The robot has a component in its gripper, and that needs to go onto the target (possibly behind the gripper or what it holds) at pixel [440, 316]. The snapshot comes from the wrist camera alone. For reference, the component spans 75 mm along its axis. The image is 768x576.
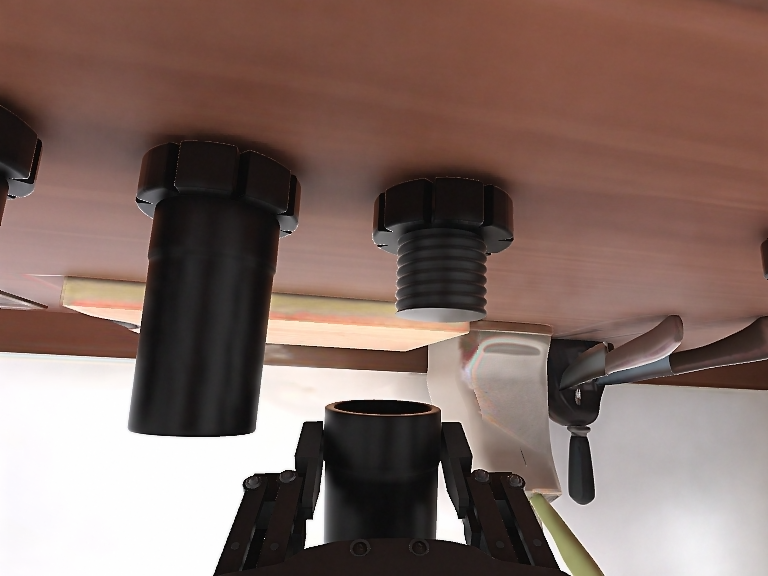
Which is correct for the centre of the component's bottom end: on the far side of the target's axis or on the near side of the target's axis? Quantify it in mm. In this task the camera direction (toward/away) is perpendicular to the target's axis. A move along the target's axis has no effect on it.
Unclear from this view: probably between 7.0 mm to the near side and 3.0 mm to the far side. A closer look or another angle would help.

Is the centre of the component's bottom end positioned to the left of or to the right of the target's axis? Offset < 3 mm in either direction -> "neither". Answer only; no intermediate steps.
Left

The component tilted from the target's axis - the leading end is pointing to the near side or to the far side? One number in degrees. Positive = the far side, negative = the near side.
-6

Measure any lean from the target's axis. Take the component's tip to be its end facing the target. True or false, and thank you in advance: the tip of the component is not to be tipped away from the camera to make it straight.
False
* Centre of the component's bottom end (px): (382, 406)
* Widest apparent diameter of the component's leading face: 116 px
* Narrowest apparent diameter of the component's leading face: 17 px
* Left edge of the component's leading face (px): (325, 404)
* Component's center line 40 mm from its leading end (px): (380, 518)
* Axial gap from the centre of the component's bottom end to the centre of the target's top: 35.0 mm
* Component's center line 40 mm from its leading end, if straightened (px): (378, 522)
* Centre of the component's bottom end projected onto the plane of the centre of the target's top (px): (386, 313)
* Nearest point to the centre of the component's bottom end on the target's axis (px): (438, 409)
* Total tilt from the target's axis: 6°
